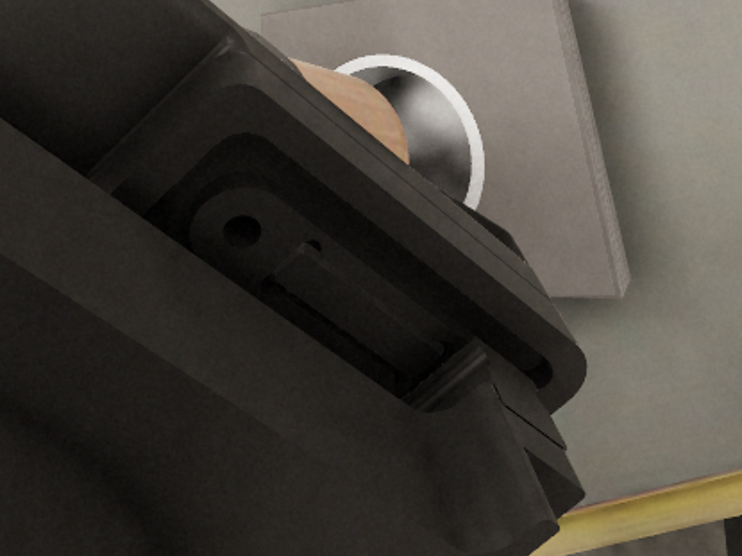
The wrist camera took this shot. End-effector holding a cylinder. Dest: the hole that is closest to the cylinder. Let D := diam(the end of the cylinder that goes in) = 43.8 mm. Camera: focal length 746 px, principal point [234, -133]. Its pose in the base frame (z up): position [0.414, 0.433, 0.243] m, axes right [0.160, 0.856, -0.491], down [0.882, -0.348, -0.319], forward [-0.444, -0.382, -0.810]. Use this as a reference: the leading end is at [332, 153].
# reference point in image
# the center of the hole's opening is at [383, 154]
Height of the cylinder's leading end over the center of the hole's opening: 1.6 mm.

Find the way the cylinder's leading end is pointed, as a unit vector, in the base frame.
[0.02, 0.01, -1.00]
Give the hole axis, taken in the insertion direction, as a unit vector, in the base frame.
[0.00, 0.00, -1.00]
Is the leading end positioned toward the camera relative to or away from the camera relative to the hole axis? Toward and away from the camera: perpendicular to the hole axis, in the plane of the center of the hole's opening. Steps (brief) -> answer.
Leading end at [332, 153], hole at [383, 154]
Gap along the axis ≈ 1.6 mm
Pushed straight in, it lands at [334, 153]
Its miss has a component of 49.5 px away from the camera
Scale that way ≈ 3.45 px/mm
Offset = 49.5 / 3.45 = 14.3 mm
Answer: Away
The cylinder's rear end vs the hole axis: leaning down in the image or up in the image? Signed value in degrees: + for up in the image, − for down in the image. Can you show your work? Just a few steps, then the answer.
Leading end at [332, 153]
10 mm back along its center line: [317, 152]
If it were straight, that would be at [317, 153]
The difference has a component of 0.6 px up in the image
At about 4.01 px/mm, that's 0.6 / 4.01 = 0.1 mm
Its rear end leans asin(0.1 / 10) = 1° that way, so its leading end points down in the image
Answer: 1
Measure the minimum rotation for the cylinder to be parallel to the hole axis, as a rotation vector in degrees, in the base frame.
[-1, 1, 0]
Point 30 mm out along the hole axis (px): [342, 153]
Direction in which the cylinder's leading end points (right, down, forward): [0.50, 0.33, 0.80]
